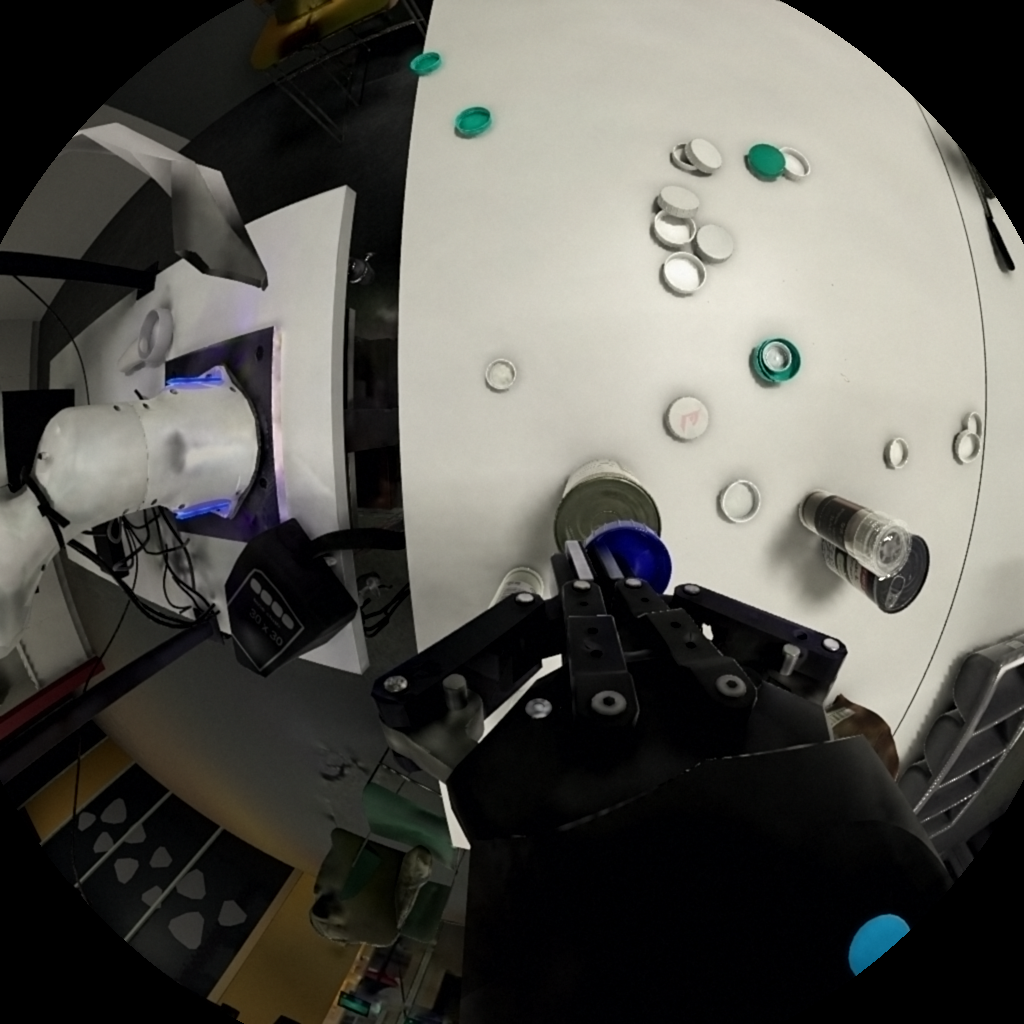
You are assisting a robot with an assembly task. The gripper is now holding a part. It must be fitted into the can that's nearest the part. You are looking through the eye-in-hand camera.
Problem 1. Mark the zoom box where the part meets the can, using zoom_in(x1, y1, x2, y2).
zoom_in(460, 360, 760, 660)
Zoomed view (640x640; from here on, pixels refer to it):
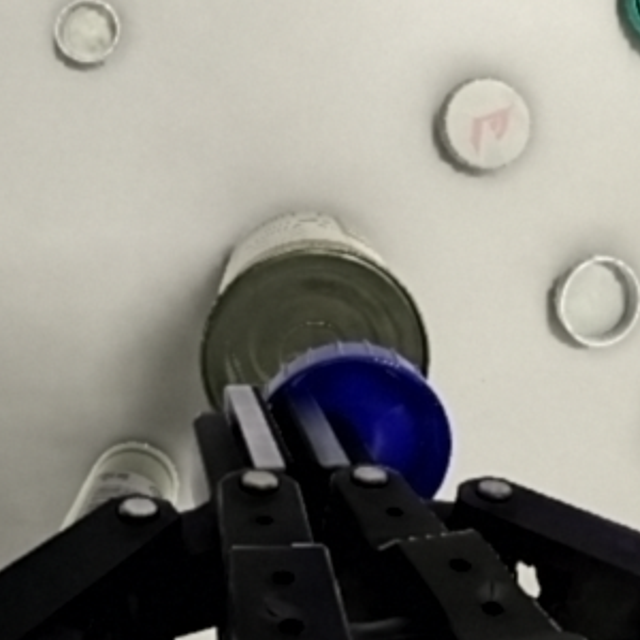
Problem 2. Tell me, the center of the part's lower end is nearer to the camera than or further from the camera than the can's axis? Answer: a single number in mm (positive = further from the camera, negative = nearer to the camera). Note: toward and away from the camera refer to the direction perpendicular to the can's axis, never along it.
-13.7
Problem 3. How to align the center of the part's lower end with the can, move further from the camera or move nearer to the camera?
further
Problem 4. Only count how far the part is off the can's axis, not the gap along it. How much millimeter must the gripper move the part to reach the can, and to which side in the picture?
4.9 mm to the left
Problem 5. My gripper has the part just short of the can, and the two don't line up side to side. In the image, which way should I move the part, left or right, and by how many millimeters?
Left, 4.9 mm
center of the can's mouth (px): x=315, y=362
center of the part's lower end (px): x=346, y=429
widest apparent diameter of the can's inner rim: 225 px
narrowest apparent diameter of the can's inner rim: 216 px
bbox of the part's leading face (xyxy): [253, 339, 439, 512]
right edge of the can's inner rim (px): x=426, y=341
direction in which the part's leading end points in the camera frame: [0.18, -0.29, 0.94]
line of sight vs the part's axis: 24°
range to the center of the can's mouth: 27.3 cm
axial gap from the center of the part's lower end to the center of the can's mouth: 98.2 mm
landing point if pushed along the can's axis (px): x=323, y=317
